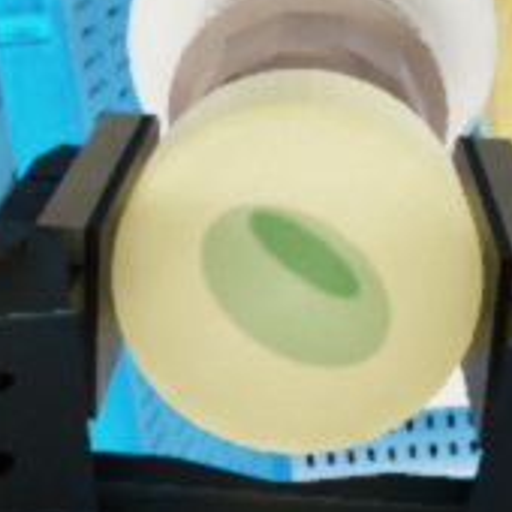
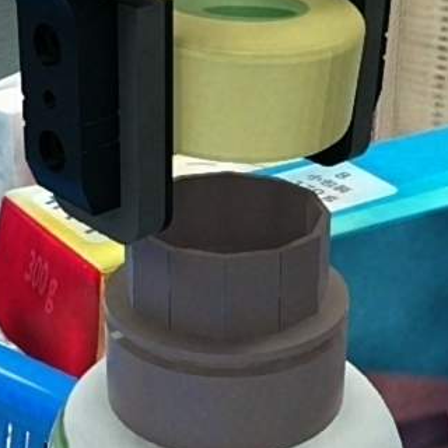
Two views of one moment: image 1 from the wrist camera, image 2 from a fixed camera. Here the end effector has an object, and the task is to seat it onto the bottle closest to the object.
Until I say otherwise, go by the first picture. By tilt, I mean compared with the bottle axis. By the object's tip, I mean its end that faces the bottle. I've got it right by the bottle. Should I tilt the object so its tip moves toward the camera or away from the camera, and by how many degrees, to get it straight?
Tip toward the camera, 7°

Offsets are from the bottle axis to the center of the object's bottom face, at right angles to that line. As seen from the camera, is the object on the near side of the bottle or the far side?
far
